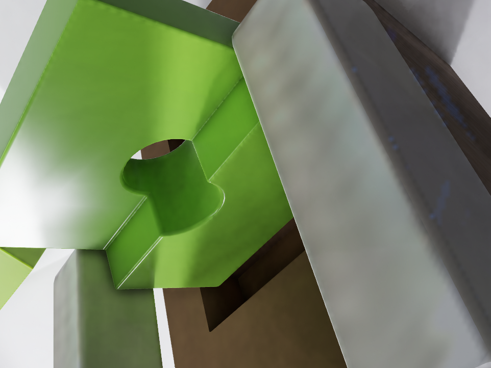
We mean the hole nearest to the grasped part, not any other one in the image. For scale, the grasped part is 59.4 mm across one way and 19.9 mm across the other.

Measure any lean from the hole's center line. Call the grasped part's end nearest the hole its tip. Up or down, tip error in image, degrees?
Up 12°

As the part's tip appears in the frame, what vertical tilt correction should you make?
Tip tilted down

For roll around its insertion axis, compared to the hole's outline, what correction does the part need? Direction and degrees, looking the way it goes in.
Counterclockwise 4°

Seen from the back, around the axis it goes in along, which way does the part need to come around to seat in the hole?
Counterclockwise

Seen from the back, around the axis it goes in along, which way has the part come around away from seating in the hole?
Clockwise

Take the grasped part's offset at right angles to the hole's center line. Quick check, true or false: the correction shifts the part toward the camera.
False

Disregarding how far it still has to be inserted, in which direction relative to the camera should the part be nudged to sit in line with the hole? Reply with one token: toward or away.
away

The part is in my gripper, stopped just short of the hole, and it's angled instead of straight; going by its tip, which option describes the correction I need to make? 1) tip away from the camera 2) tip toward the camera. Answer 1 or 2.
2

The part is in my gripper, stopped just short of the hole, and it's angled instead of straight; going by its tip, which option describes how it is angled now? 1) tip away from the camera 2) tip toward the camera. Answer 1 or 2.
1

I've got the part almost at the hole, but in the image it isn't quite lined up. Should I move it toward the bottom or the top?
bottom

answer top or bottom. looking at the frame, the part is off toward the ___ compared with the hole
top
